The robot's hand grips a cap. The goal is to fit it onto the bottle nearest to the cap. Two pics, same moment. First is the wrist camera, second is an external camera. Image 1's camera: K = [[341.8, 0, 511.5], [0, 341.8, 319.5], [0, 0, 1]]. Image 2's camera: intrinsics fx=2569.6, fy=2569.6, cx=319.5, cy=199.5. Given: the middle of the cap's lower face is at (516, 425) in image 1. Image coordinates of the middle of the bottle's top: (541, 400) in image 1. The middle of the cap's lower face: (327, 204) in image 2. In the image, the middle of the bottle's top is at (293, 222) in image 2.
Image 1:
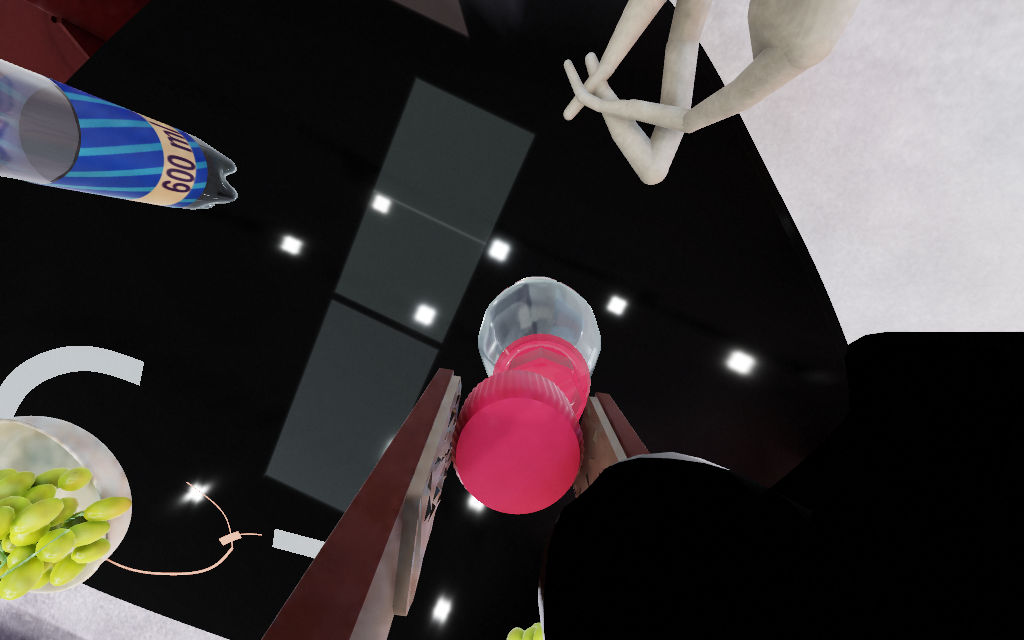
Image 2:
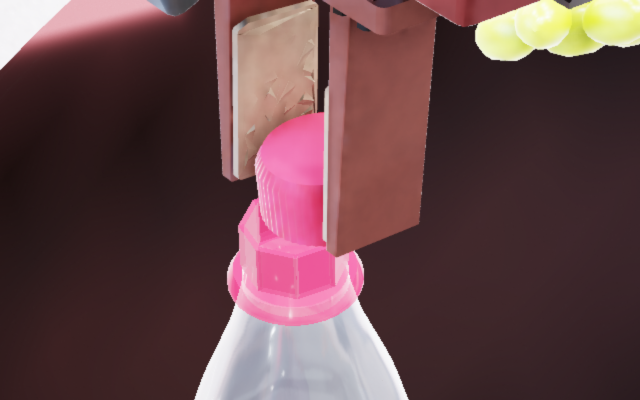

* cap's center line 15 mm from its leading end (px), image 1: (517, 454)
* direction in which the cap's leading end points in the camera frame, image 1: [0.00, -0.13, 0.99]
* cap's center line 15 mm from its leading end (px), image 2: (321, 151)
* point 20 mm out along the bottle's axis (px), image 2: (290, 154)
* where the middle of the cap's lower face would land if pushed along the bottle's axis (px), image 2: (327, 225)
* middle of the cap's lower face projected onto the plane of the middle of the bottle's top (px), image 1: (517, 415)
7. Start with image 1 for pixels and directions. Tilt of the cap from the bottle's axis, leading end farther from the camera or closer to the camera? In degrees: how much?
farther, 1°
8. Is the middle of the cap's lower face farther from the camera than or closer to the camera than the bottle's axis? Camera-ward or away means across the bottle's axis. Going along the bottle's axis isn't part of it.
farther
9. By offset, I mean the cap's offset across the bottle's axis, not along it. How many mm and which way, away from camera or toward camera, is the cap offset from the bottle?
4.6 mm away from the camera.
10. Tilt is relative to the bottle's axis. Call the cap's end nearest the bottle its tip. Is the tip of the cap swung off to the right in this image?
No.
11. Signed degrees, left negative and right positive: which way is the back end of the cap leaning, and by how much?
+4°
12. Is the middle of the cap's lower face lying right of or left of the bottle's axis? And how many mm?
left, 6.6 mm
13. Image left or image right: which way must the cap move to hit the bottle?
Image right
